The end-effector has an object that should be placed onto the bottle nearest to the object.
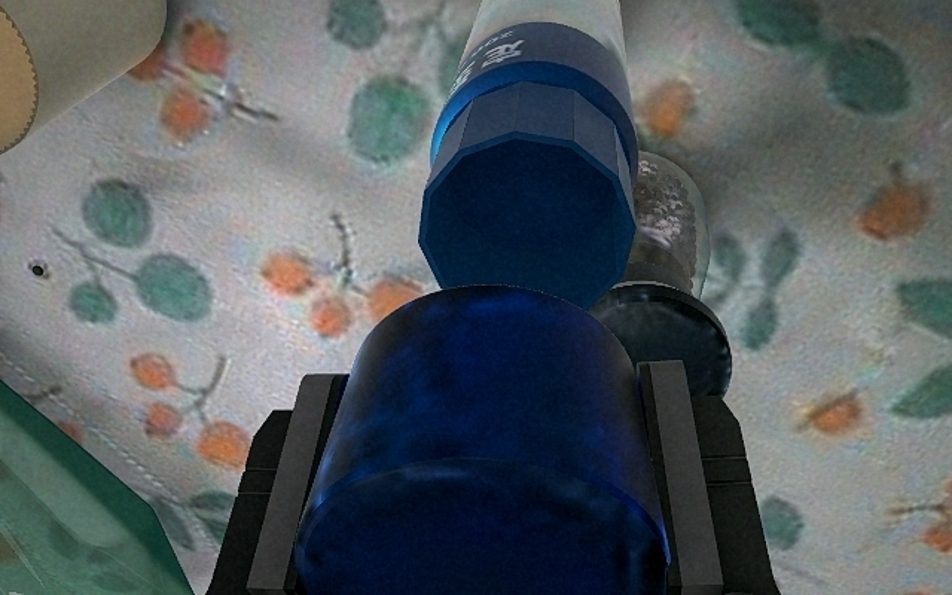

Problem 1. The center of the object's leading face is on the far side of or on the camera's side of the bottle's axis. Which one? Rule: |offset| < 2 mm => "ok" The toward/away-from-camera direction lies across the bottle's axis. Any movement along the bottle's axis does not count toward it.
far side

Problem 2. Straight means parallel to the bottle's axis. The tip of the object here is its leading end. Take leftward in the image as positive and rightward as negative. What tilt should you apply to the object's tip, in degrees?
-3°

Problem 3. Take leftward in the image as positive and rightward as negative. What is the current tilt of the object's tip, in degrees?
3°

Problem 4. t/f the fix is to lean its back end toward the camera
true

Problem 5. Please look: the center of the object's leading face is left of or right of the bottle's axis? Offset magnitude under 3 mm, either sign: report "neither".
neither

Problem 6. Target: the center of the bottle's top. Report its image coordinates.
(525, 235)

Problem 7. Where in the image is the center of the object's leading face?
(493, 395)

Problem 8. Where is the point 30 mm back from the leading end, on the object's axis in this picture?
(482, 553)

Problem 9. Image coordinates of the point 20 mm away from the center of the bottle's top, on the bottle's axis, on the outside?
(519, 288)

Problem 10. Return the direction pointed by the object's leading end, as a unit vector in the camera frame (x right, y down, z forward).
[0.06, -0.63, 0.78]

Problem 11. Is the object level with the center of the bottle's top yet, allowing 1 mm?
no

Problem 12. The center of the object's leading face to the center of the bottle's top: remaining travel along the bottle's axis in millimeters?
36.5 mm

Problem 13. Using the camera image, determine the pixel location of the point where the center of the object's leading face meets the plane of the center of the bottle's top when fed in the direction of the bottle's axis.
(508, 281)

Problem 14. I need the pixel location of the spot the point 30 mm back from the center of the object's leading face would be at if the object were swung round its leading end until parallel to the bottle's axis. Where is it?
(475, 533)

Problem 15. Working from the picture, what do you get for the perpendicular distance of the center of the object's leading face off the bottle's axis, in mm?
10.7 mm
